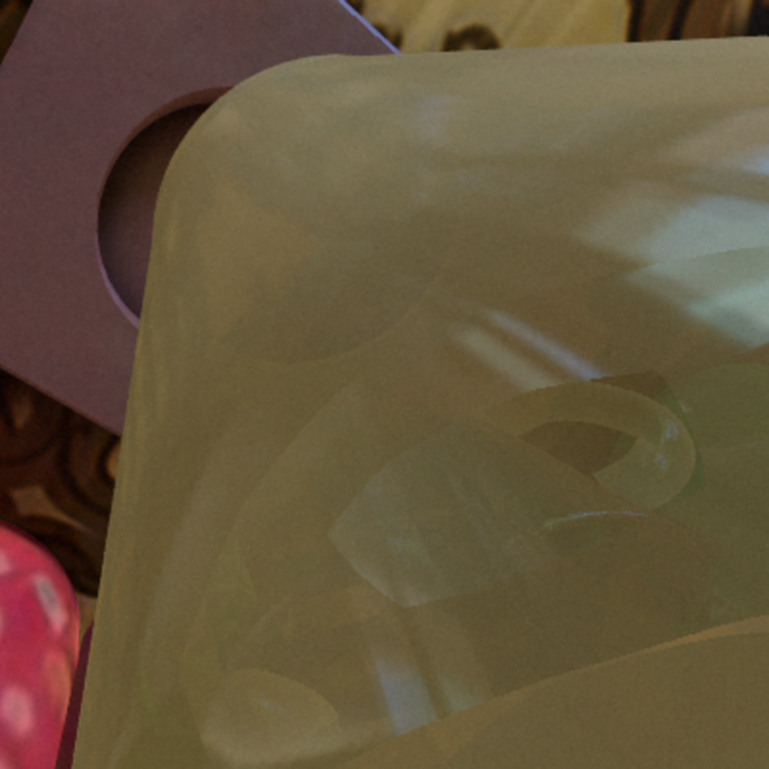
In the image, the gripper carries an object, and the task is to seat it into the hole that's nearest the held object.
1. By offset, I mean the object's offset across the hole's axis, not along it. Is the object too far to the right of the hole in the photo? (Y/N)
Y

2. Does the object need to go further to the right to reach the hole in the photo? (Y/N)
N
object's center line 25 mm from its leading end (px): (326, 266)

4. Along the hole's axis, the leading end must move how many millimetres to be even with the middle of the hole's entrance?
Hard to tell when looking along the axis: roughly 27 to 44 mm. A side view would help.
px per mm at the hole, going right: 3.2
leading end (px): (304, 236)
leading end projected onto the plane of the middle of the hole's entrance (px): (272, 232)

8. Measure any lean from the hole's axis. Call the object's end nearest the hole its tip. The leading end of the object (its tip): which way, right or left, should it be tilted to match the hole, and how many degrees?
Left, 7°

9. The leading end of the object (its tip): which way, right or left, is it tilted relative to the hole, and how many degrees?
Right, 7°
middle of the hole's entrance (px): (224, 233)

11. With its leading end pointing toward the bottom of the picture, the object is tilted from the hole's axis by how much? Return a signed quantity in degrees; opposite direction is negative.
-12

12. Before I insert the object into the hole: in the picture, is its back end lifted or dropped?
Dropped
